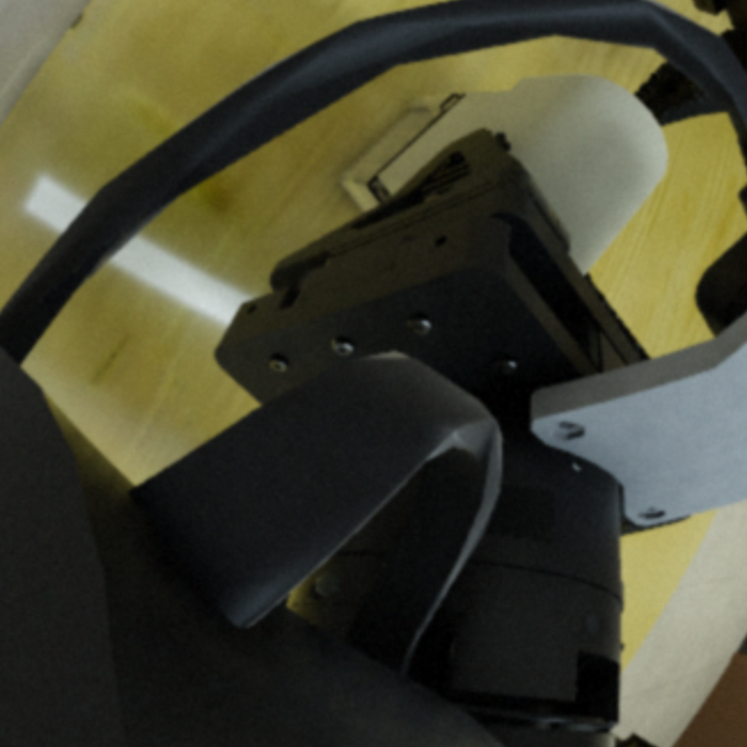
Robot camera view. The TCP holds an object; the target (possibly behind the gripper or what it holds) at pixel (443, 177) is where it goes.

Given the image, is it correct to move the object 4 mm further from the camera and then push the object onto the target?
No. Swing the object's tail end 2° further from the camera, pivoting on its leading end. Then make that move, and guide it straight on.
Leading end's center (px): (456, 180)
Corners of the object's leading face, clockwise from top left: (374, 174), (465, 91), (526, 184), (446, 267)
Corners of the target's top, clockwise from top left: (361, 180), (457, 89), (513, 173), (428, 265)
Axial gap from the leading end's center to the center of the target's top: 16 mm
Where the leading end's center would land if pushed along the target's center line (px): (434, 176)
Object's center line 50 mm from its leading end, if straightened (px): (545, 191)
